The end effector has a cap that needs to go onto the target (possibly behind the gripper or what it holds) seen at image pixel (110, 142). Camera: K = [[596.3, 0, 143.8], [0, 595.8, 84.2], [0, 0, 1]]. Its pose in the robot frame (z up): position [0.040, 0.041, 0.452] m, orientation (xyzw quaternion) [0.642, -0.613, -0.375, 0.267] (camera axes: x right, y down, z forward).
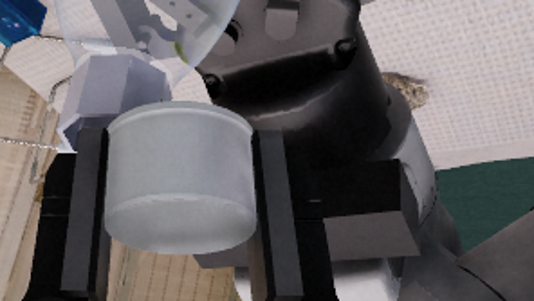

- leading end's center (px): [179, 140]
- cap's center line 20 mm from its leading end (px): [179, 223]
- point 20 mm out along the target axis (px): [93, 217]
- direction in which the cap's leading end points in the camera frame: [0.03, -0.82, 0.56]
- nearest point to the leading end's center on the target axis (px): [108, 152]
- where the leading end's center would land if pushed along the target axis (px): [180, 130]
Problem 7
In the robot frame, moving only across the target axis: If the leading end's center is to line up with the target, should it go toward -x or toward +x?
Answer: -x
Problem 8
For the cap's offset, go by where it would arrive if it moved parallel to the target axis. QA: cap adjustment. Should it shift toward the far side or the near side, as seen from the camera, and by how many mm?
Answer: Far side, 11.7 mm
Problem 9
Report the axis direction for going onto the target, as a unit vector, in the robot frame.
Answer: [0.00, 0.00, -1.00]
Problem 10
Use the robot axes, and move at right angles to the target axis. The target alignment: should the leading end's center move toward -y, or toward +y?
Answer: +y
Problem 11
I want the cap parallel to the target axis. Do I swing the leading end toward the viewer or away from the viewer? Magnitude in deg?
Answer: away, 1°
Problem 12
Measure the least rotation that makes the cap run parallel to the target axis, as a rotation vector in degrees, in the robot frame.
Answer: [-7, 2, 0]
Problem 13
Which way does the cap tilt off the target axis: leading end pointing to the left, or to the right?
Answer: left
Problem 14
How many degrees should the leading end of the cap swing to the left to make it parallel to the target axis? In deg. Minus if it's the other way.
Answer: -7
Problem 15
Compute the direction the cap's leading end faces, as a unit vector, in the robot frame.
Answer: [0.03, 0.13, -0.99]
